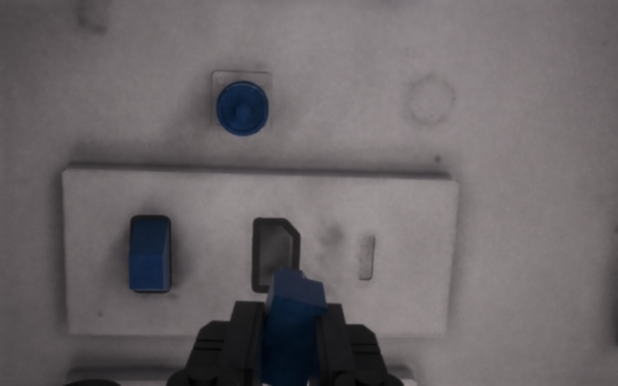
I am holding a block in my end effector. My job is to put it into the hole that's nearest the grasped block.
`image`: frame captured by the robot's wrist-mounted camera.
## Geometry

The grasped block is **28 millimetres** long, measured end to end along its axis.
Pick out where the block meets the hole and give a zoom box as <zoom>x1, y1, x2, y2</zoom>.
<zoom>160, 140, 380, 360</zoom>
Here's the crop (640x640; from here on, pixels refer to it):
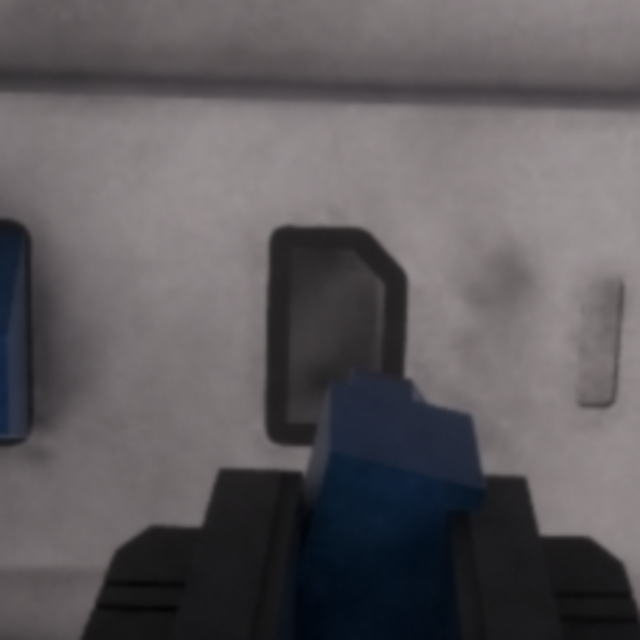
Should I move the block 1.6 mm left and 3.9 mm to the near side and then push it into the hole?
Not yet. Swing the block's tail end 3.7° right, pivoting on its leading end. Then make that move, and slide it straight in.
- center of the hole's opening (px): [336, 337]
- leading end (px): [373, 466]
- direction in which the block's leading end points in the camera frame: [-0.02, -0.20, 0.98]
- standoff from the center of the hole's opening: 27.5 mm
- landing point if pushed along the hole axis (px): [357, 370]
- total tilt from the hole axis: 3.9°
